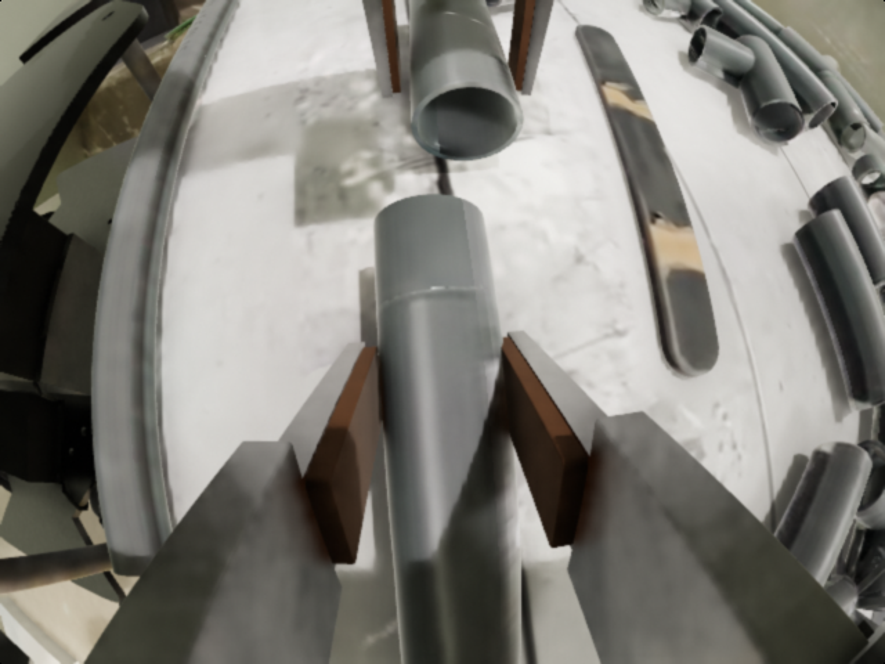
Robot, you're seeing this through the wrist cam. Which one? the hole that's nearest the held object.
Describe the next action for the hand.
Shift the held object 12.6 mm right and 1.1 mm away from the camera. Then push it straight in.
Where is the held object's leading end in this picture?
(429, 225)
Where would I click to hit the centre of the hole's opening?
(467, 124)
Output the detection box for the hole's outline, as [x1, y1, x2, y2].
[418, 86, 517, 155]
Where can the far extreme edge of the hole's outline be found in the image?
(468, 156)
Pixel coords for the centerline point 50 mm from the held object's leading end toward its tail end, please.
(443, 440)
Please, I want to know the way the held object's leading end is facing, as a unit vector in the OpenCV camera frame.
[-0.07, -0.97, 0.25]
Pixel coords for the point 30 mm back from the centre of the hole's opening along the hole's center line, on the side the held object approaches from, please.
(478, 205)
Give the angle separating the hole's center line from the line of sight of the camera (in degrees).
44°
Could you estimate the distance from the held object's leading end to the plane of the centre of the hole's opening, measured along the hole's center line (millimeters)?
35.3 mm
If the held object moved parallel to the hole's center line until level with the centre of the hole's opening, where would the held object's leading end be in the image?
(424, 125)
